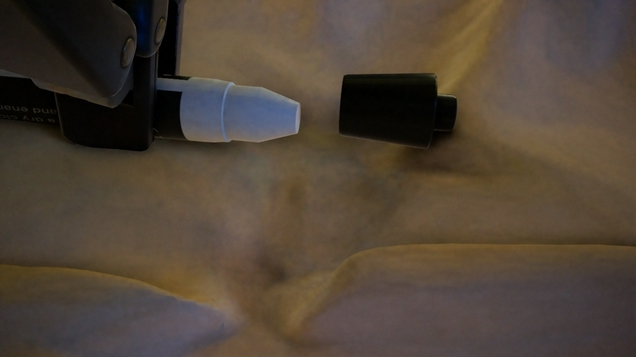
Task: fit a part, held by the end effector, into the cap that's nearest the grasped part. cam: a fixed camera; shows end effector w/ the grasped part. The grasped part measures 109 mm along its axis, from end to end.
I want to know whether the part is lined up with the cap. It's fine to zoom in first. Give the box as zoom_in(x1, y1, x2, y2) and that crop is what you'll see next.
zoom_in(110, 0, 360, 250)
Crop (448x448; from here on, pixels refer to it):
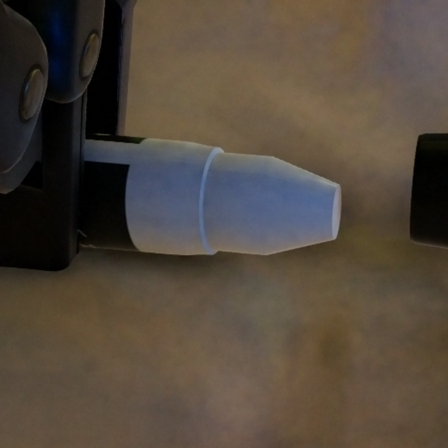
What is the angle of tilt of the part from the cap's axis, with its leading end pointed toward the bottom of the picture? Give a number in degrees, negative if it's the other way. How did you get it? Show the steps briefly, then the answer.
Leading end at (336, 212)
30 mm back along its center line: (138, 194)
If it were straight, that would be at (138, 197)
The difference has a component of 2.3 px toward the top of the picture
At about 6.76 px/mm, that's 2.3 / 6.76 = 0.3 mm
Its back end leans asin(0.3 / 30) = 1° that way, so its leading end points toward the bottom of the picture
Answer: +1
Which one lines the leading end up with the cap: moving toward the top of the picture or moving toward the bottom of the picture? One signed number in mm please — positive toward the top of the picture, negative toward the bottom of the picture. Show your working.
Leading end at (336, 212), cap at (415, 188)
Gap along the axis ≈ 11.0 mm
Pushed straight in, it lands at (412, 217)
Its miss has a component of 29.3 px toward the bottom of the picture
Scale that way ≈ 6.94 px/mm
Offset = 29.3 / 6.94 = 4.2 mm
Answer: +4.2
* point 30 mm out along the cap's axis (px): (216, 174)
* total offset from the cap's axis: 4.9 mm
